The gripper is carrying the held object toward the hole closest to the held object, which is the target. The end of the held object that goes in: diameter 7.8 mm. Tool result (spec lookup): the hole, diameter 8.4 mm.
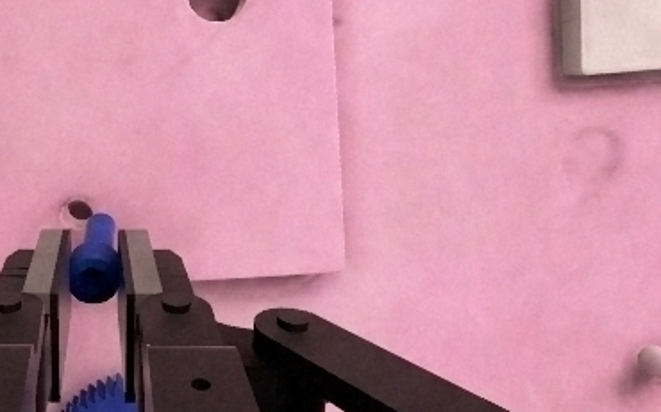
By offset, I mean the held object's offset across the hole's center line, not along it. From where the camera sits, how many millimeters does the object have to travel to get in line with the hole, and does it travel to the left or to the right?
7.8 mm, to the left
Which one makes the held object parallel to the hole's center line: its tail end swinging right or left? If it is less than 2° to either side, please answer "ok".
ok
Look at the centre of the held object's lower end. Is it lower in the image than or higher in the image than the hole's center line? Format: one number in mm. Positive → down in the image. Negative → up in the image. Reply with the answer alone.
-0.8
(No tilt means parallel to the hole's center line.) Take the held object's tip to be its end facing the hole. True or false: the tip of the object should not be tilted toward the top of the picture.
True
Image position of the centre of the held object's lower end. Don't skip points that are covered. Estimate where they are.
(101, 225)
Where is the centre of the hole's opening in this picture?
(77, 215)
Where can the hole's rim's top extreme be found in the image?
(77, 200)
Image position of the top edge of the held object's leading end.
(100, 212)
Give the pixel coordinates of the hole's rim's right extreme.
(92, 215)
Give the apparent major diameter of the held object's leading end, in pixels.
30 px
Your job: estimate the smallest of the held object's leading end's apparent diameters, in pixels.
26 px
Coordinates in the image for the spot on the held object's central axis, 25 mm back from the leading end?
(93, 277)
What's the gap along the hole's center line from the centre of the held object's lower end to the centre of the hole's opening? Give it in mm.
Can't tell exactly from nearly end-on: about 0 to 18 mm. A look from the side would help.
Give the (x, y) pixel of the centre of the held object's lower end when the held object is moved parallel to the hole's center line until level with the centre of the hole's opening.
(104, 213)
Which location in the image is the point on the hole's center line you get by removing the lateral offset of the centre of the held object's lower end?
(71, 227)
